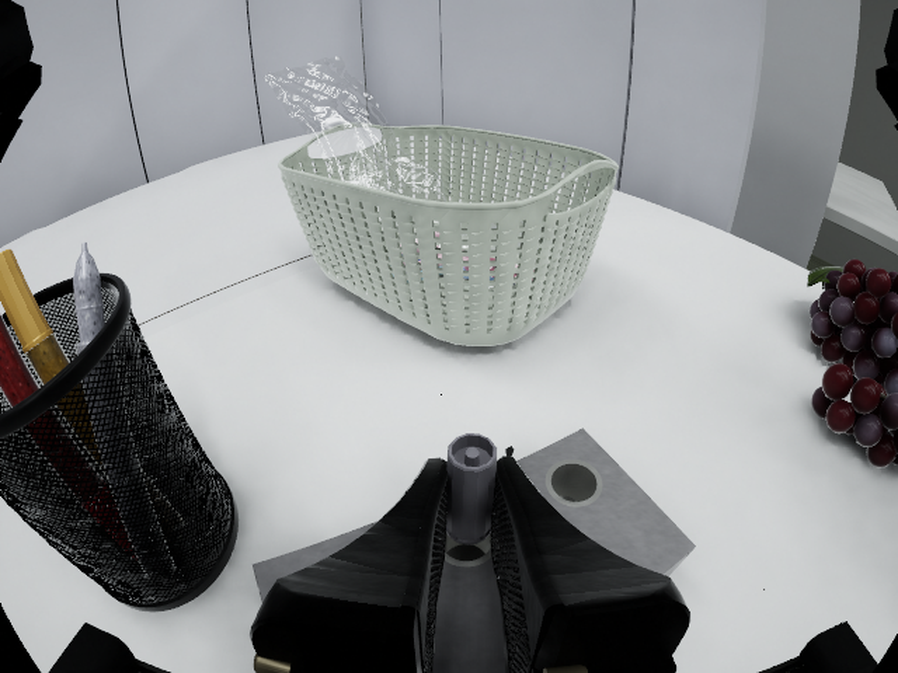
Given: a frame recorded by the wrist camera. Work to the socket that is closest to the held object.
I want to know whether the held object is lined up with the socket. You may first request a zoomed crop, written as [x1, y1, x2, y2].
[340, 440, 530, 630]
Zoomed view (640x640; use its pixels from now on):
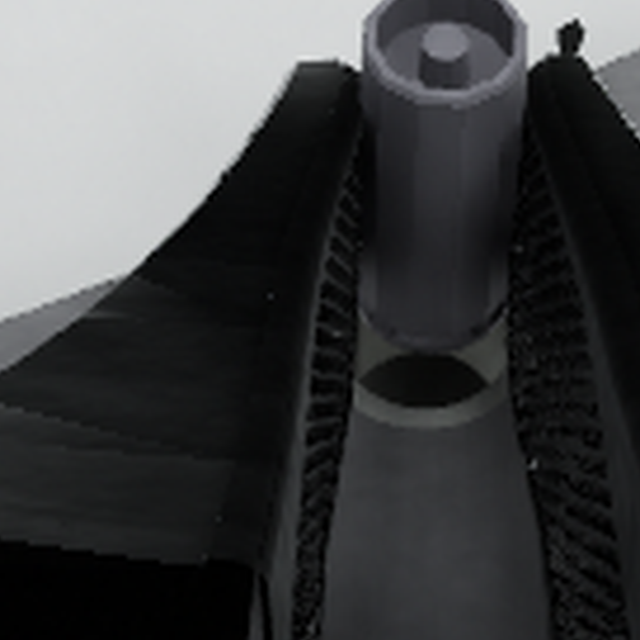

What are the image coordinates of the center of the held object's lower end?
(432, 284)

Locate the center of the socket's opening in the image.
(425, 330)

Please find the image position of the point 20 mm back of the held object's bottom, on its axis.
(439, 162)

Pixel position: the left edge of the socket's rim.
(336, 327)

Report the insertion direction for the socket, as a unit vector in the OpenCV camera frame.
[0.02, 0.80, 0.60]

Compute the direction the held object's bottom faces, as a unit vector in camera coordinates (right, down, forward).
[0.01, 0.82, 0.57]

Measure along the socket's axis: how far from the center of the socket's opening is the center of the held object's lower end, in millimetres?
5.0 mm

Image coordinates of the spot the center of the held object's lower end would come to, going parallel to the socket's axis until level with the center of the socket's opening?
(431, 308)

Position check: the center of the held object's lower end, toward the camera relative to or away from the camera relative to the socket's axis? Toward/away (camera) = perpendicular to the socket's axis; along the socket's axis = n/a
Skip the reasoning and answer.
Away

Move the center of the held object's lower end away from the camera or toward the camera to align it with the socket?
Toward

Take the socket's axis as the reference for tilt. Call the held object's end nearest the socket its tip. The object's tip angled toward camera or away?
toward

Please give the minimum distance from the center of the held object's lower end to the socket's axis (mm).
2.4 mm

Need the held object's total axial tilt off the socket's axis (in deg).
2 degrees
